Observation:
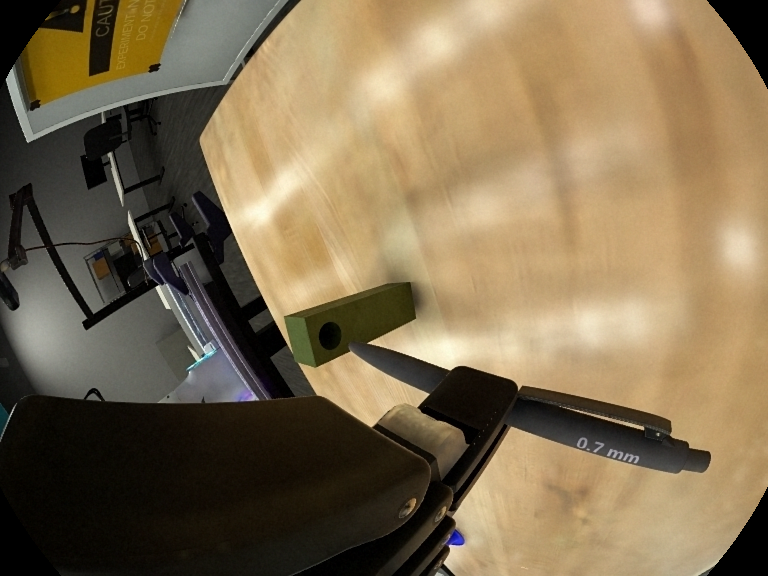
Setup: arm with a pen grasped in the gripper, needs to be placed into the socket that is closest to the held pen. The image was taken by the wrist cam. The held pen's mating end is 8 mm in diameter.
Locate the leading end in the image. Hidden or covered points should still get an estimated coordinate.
[351, 345]
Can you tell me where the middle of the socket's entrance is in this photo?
[330, 335]
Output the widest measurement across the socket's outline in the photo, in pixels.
28
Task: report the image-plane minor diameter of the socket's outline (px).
23
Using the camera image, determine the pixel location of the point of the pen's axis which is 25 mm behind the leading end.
[394, 363]
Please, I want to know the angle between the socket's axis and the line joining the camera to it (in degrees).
37
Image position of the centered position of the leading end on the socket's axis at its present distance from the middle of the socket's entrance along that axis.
[348, 338]
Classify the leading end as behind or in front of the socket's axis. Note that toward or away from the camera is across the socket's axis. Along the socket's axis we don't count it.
behind
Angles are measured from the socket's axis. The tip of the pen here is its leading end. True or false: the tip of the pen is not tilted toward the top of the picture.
False
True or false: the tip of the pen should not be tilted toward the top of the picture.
True
